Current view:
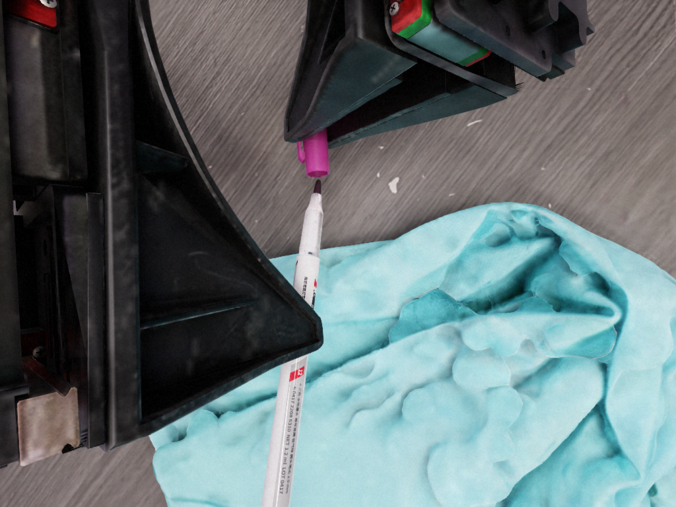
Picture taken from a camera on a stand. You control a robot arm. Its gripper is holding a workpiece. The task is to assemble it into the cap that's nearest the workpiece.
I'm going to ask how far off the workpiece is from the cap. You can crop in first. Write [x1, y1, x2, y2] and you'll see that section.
[260, 160, 360, 260]
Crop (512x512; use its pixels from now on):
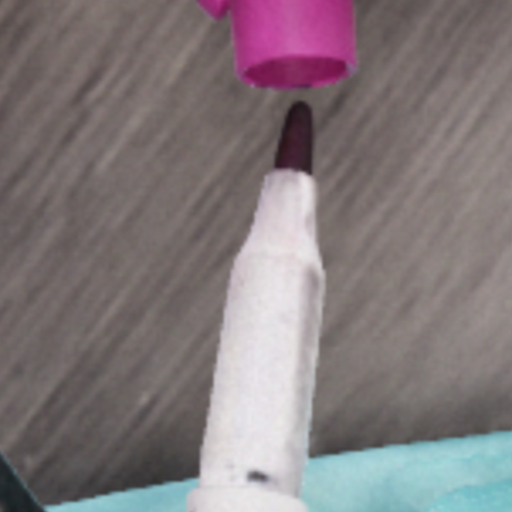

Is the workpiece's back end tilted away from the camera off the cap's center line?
no
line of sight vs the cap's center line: 74 deg
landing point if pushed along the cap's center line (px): (299, 72)

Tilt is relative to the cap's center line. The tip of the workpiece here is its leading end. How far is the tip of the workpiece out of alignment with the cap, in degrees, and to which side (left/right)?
11 degrees, right
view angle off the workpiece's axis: 64 deg
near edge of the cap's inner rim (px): (295, 58)
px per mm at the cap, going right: 11.4
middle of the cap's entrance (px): (296, 73)
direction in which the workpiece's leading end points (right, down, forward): [0.11, -0.96, 0.25]
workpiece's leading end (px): (301, 102)
